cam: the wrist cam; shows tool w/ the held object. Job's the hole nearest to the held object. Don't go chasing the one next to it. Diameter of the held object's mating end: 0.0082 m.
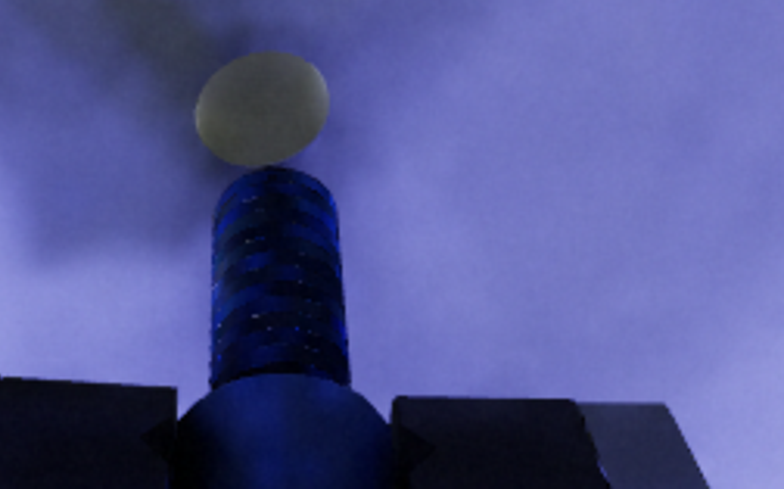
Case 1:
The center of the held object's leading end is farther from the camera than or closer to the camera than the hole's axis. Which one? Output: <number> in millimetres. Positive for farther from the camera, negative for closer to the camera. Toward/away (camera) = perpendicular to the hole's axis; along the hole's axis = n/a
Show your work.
Leading end at (275,211), hole at (263,110)
Gap along the axis ≈ 3.6 mm
Pushed straight in, it lands at (265,177)
Its miss has a component of 64.4 px farther from the camera
Scale that way ≈ 12.0 px/mm
Offset = 64.4 / 12.0 = 5.4 mm
=> 5.4
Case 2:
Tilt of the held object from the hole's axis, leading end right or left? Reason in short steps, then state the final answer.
Leading end at (275,211)
20 mm back along its center line: (278,456)
If it were straight, that would be at (345,446)
The difference has a component of 67.4 px left
At about 18.26 px/mm, that's 67.4 / 18.26 = 3.7 mm
Its rear end leans asin(3.7 / 20) = 11° that way, so its leading end points right
=> right
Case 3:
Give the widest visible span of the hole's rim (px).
134 px
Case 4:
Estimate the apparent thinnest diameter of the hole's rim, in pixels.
110 px
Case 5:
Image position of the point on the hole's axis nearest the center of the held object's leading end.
(273,143)
